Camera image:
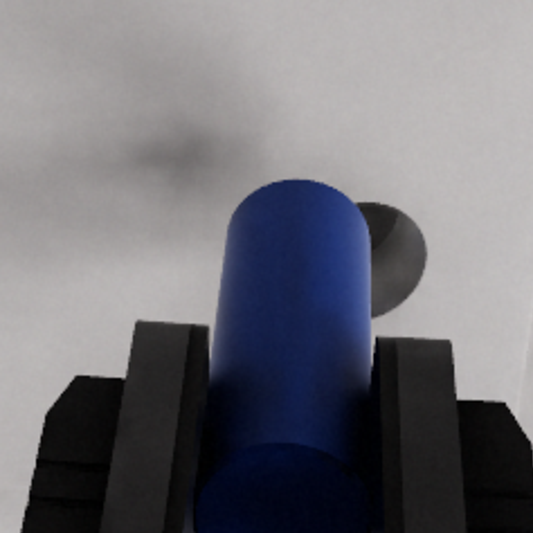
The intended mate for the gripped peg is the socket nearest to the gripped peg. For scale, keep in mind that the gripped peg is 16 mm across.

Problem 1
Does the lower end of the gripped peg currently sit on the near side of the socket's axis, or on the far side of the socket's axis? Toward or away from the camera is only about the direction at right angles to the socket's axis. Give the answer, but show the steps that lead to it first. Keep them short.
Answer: Leading end at (298, 240), socket at (358, 263)
Gap along the axis ≈ 11.9 mm
Pushed straight in, it lands at (279, 189)
Its miss has a component of 97.5 px to the near side
Scale that way ≈ 7.07 px/mm
Offset = 97.5 / 7.07 = 13.8 mm
=> Near side
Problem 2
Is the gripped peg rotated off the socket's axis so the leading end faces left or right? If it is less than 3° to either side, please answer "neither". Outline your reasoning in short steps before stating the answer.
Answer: Leading end at (298, 240)
30 mm back along its center line: (288, 394)
If it were straight, that would be at (354, 395)
The difference has a component of 60.4 px left
At about 10.31 px/mm, that's 60.4 / 10.31 = 5.9 mm
Its back end leans asin(5.9 / 30) = 11° that way, so its leading end points right
=> Right
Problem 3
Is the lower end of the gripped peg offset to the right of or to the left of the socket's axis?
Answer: Left
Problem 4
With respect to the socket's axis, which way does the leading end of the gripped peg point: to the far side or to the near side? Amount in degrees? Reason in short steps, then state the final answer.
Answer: Leading end at (298, 240)
30 mm back along its center line: (288, 394)
If it were straight, that would be at (354, 395)
The difference has a component of 19.9 px to the near side
At about 8.25 px/mm, that's 19.9 / 8.25 = 2.4 mm
Its back end leans asin(2.4 / 30) = 5° that way, so its leading end points to the far side
=> Far side, 5°
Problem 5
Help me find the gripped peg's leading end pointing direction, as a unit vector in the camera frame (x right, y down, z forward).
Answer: [0.06, -0.50, 0.87]
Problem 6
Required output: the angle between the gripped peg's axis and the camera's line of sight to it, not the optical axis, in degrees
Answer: 30°
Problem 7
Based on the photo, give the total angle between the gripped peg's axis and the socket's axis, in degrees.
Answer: 12°
